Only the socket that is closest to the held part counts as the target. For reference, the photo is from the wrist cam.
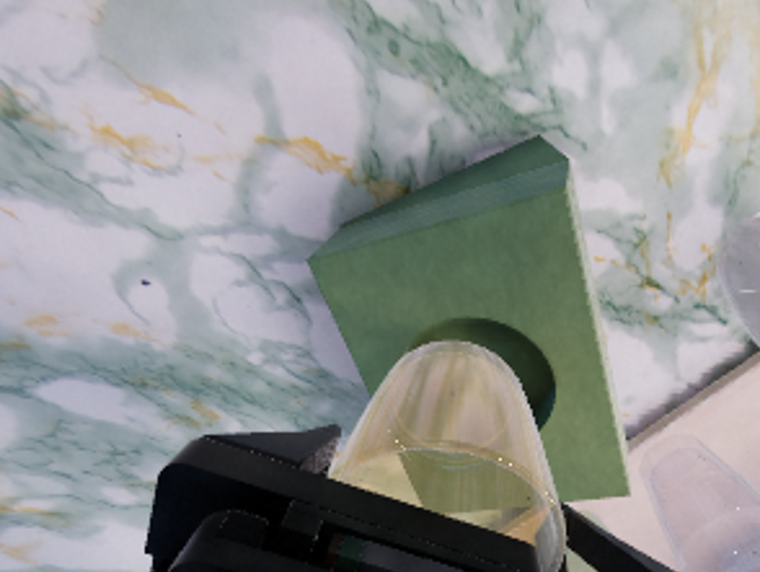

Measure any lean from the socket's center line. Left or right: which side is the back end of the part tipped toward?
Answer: Right
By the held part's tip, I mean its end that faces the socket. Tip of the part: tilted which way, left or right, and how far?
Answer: 6.9° to the left
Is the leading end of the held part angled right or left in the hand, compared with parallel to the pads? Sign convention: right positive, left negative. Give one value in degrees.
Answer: -1.2
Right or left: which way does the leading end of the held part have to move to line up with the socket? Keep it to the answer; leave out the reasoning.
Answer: right
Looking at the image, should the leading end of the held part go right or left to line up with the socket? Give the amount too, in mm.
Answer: right, 7.5 mm
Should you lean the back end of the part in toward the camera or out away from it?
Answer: away
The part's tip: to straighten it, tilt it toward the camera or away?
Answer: Toward, by 3.8°.
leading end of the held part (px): (453, 399)
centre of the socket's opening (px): (475, 389)
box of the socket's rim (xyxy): [398, 317, 555, 451]
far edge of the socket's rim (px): (456, 447)
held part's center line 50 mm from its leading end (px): (444, 481)
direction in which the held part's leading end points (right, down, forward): [0.06, -0.56, 0.82]
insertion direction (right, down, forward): [0.19, -0.58, 0.79]
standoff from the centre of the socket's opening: 9.7 mm
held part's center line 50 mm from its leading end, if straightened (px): (425, 483)
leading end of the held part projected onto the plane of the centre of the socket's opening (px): (457, 386)
